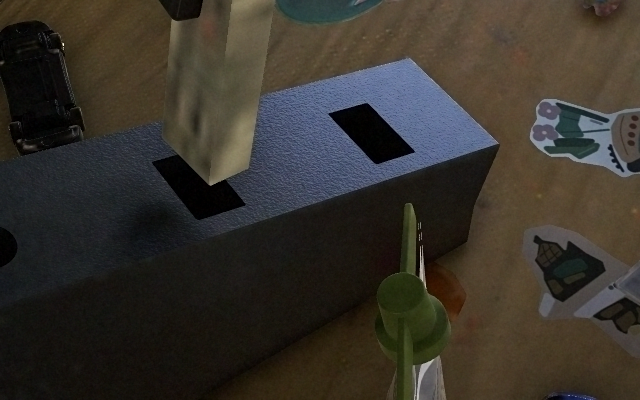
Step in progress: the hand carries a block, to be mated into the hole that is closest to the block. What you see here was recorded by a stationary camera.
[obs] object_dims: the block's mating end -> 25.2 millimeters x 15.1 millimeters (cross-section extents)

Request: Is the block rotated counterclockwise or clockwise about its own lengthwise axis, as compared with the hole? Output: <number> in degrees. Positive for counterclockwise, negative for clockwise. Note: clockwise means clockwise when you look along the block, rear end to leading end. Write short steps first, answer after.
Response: Across its leading end, its midline runs from (184, 162) to (225, 144)
Matched to the hole, that would run from (183, 160) to (226, 145)
So it's rolled about 5° counterclockwise
Answer: 5

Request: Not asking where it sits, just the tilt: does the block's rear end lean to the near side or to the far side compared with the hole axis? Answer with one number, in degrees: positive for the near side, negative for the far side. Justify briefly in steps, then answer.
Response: If it were straight, the block would be seen about 50° from end-on
It's seen about 47° from end-on
Its rear end leans 50 - 47 = 3° to the near side, so its leading end points to the far side
Answer: 3

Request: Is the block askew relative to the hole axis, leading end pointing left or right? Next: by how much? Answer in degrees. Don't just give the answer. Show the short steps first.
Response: Leading end at (205, 153)
50 mm back along its center line: (219, 18)
If it were straight, that would be at (234, 16)
The difference has a component of 14.1 px left
At about 3.7 px/mm, that's 14.1 / 3.7 = 3.8 mm
Its rear end leans asin(3.8 / 50) = 4° that way, so its leading end points right
Answer: 4° right
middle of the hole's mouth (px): (198, 183)
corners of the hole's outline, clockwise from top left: (150, 161), (199, 148), (246, 205), (197, 220)
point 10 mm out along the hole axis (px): (203, 159)
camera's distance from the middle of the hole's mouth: 36.2 cm
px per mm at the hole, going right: 3.3
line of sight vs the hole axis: 48°
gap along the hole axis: 12.6 mm
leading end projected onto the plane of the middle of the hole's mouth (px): (198, 183)
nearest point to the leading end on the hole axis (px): (205, 152)
